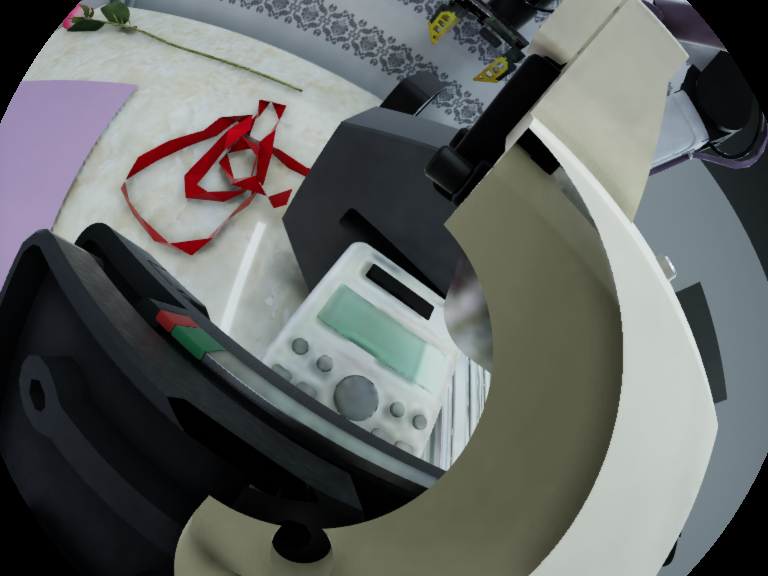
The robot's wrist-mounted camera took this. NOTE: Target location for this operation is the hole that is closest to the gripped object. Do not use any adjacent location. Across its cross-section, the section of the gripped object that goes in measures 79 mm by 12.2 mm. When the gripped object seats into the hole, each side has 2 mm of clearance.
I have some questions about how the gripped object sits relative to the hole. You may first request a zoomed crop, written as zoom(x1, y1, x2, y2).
zoom(260, 100, 570, 410)
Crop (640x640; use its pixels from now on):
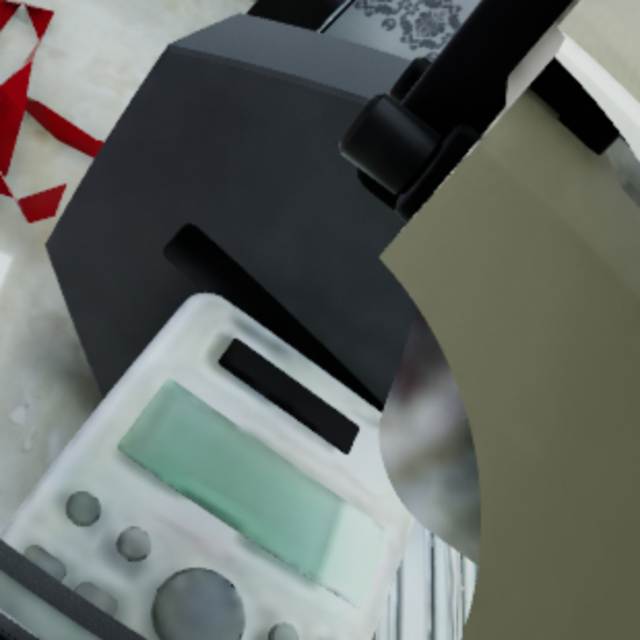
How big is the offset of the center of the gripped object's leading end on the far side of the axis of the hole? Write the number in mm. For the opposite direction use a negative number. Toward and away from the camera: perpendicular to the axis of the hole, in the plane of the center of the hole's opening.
6
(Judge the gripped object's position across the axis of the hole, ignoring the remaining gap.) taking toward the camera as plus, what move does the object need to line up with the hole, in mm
+6 mm
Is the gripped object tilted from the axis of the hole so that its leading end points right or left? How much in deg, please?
0.9 degrees right
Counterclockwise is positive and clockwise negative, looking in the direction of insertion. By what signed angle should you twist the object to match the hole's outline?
-11.4°
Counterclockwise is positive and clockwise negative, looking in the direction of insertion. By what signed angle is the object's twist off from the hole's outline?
+11.4°
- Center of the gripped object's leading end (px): (315, 378)
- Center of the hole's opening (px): (291, 345)
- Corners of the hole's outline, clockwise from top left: (189, 218), (414, 434), (373, 451), (159, 252)
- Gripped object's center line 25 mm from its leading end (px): (278, 446)
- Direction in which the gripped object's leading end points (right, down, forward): [0.42, -0.67, 0.61]
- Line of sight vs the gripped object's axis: 48.6 degrees
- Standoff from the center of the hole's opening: 1 mm
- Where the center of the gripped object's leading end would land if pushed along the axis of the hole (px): (317, 375)
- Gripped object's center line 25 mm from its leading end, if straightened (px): (280, 447)
